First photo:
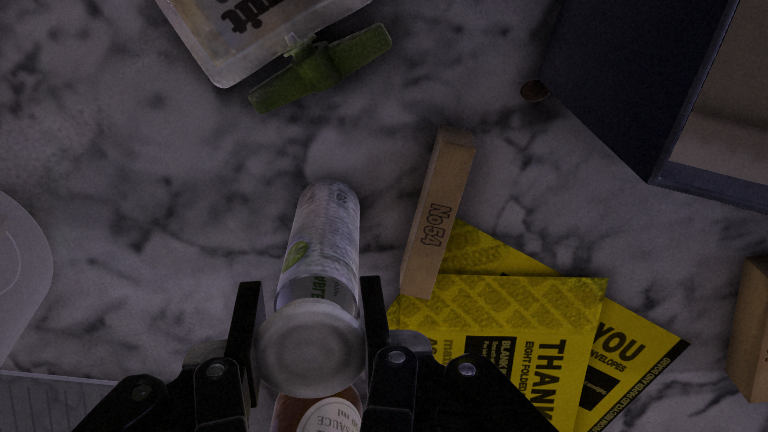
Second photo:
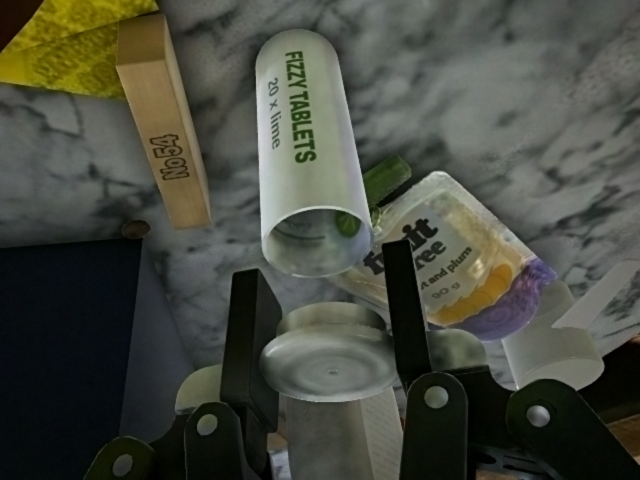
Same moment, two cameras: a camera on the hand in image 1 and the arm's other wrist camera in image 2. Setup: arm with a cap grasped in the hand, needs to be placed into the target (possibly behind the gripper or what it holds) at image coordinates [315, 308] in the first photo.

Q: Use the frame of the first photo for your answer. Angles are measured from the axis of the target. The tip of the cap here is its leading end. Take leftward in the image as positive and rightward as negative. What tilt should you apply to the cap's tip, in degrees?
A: -4°
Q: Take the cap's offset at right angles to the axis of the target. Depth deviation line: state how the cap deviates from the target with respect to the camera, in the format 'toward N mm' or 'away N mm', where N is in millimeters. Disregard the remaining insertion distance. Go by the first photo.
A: toward 6.9 mm
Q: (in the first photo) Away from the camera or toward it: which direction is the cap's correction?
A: Away from the camera.
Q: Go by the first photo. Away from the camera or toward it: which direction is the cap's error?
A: Toward the camera.
